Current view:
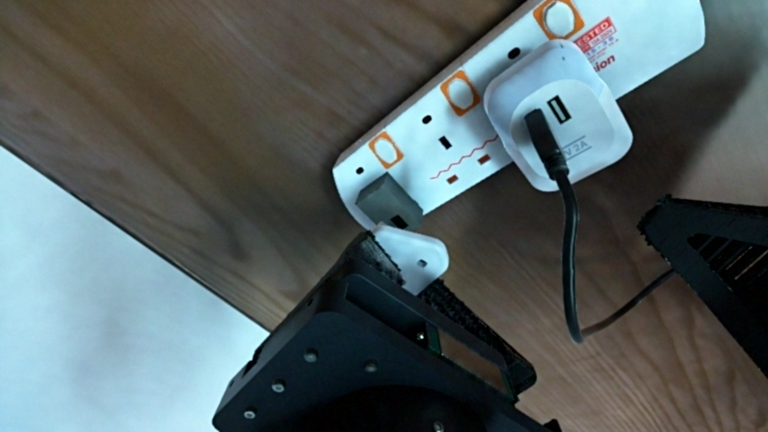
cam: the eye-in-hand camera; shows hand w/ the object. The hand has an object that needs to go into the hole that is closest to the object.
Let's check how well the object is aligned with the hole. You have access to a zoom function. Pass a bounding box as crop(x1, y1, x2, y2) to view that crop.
crop(350, 170, 450, 270)
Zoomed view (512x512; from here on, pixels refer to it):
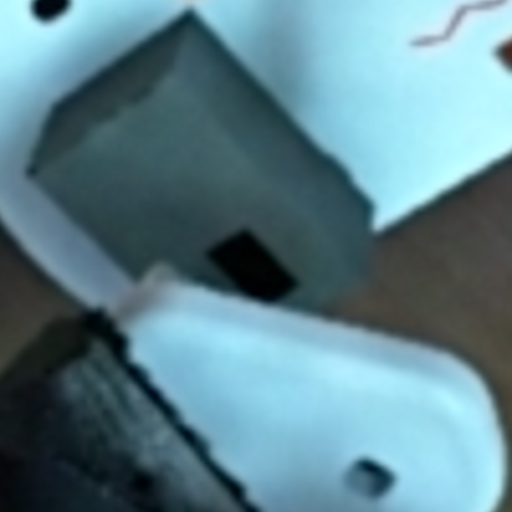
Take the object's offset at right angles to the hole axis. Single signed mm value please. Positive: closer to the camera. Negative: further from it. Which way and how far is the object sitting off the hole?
5.1
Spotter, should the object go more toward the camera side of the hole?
No
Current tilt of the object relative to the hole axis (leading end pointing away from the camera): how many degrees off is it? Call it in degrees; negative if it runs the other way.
1
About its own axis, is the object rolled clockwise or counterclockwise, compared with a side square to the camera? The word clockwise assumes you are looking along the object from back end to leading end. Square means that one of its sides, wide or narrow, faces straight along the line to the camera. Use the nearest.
Clockwise
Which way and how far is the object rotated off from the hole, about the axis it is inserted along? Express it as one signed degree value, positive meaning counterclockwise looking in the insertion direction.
+15°
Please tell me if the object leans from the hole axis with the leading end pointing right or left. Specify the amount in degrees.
Left, 1°
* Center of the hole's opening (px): [253, 269]
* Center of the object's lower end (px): [180, 281]
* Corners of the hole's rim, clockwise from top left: [203, 252], [245, 226], [302, 285], [260, 310]
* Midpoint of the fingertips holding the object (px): [226, 472]
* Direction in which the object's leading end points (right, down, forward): [0.15, -0.57, 0.81]
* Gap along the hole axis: 11.9 mm
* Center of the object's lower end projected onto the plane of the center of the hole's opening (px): [195, 221]
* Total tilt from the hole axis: 1°
